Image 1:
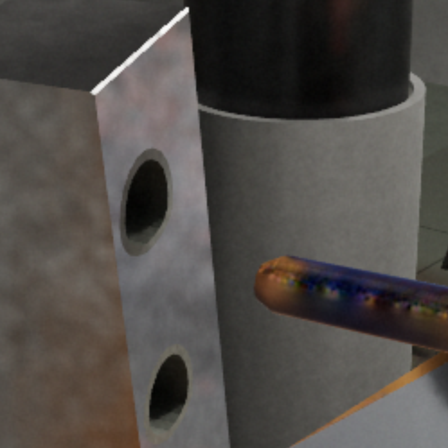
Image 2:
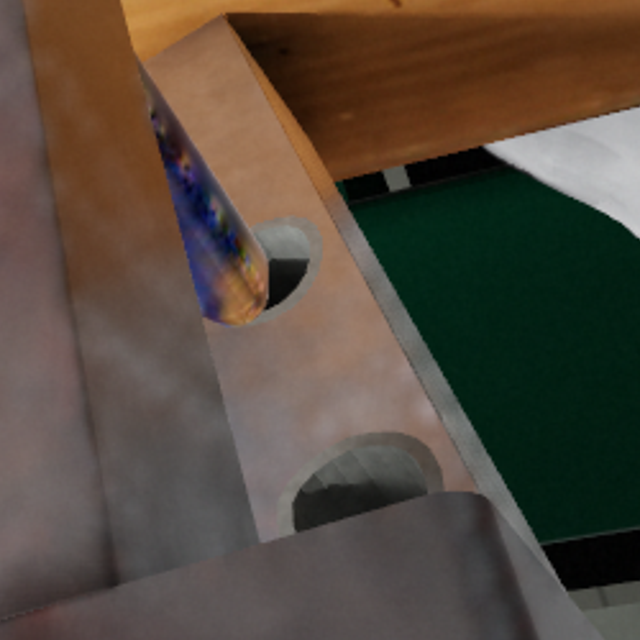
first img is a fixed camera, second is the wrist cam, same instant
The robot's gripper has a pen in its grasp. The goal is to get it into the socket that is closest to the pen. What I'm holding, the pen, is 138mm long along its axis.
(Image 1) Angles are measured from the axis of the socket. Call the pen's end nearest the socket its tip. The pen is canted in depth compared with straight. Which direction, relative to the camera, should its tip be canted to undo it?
Toward the camera

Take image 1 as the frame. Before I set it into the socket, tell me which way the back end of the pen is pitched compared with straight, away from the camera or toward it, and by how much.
Toward the camera by 3°

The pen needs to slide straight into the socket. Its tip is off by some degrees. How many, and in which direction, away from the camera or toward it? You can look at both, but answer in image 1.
3 degrees, away from the camera.

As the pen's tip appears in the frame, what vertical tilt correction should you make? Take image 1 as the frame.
Tip tilted down

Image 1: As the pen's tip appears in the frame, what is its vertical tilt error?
Tip tilted up

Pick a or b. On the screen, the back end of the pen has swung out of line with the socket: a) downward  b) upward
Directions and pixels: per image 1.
a

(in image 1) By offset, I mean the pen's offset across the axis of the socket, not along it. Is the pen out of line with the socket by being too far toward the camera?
No

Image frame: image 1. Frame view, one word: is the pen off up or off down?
down

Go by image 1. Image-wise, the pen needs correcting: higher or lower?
Higher

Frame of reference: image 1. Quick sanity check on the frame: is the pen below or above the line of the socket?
Below
